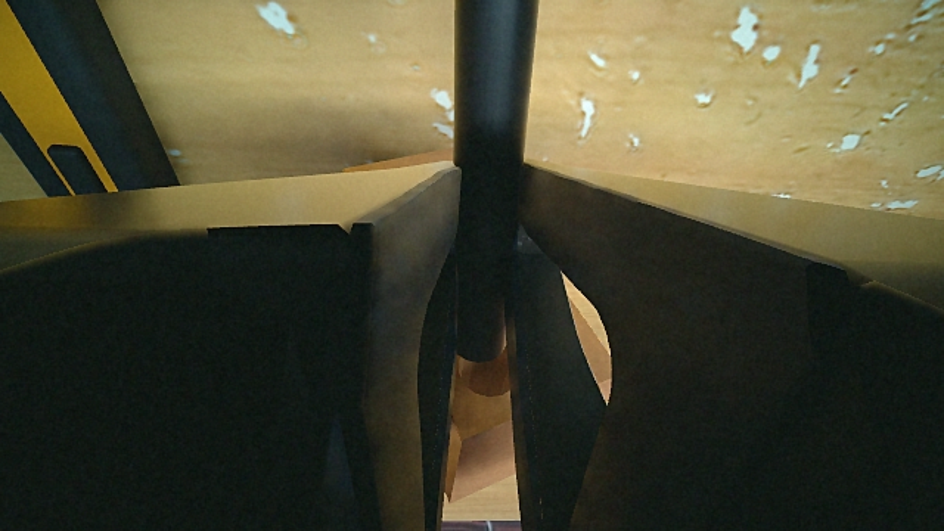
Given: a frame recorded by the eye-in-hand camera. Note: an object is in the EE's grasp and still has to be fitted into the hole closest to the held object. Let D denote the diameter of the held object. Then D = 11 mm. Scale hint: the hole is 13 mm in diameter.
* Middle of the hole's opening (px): [489, 368]
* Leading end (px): [478, 346]
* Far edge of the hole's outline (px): [494, 342]
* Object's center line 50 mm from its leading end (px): [491, 98]
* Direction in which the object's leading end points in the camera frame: [-0.03, 0.81, 0.59]
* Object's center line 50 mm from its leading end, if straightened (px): [518, 137]
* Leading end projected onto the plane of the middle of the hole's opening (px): [475, 359]
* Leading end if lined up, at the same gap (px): [492, 355]

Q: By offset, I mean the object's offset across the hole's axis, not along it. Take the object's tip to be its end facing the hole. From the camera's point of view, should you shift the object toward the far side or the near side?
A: The near side

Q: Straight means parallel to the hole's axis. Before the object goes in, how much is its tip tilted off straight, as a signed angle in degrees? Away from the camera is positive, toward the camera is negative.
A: -12°

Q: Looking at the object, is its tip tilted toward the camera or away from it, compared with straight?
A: toward
